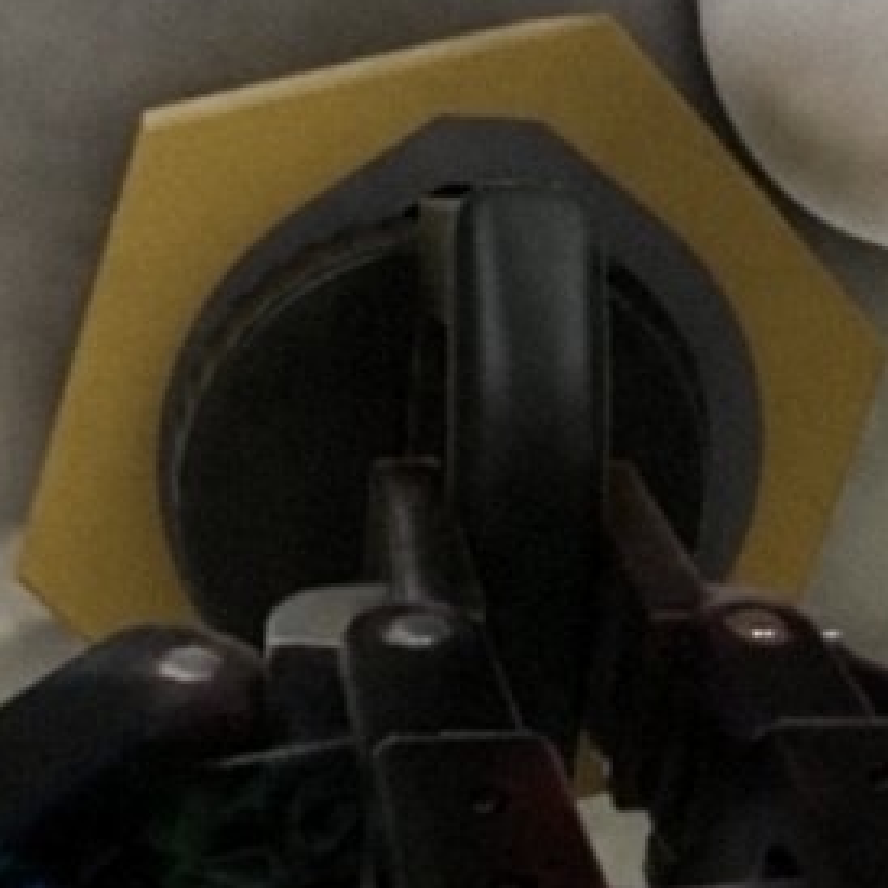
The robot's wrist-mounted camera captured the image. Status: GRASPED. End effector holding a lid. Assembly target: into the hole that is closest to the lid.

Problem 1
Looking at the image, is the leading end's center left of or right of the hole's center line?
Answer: Left

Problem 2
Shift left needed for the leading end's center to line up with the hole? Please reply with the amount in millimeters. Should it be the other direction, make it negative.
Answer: -6.8
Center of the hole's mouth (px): [470, 466]
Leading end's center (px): [423, 462]
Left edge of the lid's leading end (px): [169, 466]
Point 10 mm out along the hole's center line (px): [484, 485]
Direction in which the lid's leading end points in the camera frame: [-0.05, -0.13, 0.99]
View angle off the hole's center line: 19°
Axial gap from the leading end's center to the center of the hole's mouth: 0.9 mm
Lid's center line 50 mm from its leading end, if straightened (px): [499, 579]
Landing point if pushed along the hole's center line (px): [422, 460]
